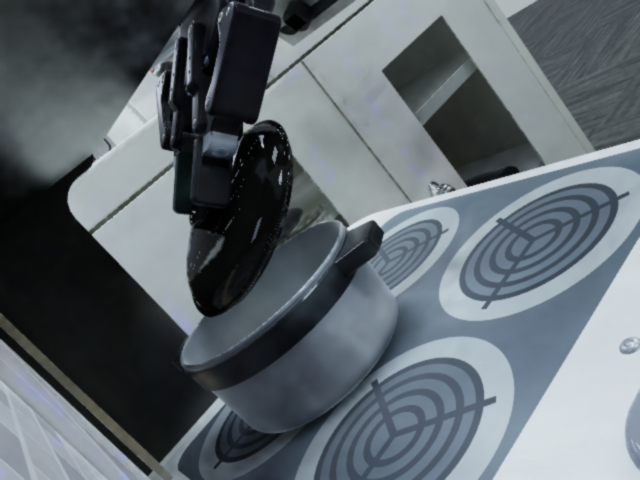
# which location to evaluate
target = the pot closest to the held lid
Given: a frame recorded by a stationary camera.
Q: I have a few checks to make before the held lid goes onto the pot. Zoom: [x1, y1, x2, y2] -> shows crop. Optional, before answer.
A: [90, 90, 450, 450]
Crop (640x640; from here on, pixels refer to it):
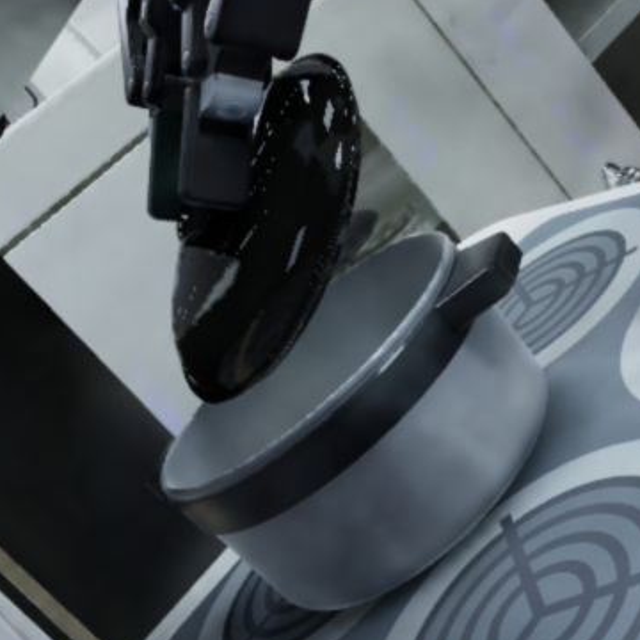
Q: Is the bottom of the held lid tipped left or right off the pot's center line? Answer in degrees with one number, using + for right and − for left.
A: +28
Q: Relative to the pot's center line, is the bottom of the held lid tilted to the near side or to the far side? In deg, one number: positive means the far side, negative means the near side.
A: +16
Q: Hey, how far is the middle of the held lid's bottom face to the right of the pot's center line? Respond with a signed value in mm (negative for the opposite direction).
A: +19.8
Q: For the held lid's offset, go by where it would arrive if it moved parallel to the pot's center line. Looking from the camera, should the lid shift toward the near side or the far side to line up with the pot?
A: Near side
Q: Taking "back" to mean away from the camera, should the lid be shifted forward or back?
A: forward
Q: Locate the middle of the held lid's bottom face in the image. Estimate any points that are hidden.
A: [271, 229]
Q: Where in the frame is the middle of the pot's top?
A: [301, 353]
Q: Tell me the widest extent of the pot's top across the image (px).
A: 381
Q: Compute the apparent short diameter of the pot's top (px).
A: 90
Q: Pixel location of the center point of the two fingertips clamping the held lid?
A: [196, 212]
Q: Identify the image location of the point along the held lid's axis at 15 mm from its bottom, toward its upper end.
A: [231, 216]
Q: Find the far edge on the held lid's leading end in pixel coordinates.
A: [221, 204]
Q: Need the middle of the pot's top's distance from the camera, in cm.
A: 36.3 cm
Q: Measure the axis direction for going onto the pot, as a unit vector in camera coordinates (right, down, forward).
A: [0.63, 0.74, 0.24]
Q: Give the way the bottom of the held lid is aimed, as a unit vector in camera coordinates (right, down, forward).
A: [0.82, 0.29, 0.49]
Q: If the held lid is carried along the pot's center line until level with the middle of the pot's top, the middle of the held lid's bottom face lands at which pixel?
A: [335, 302]
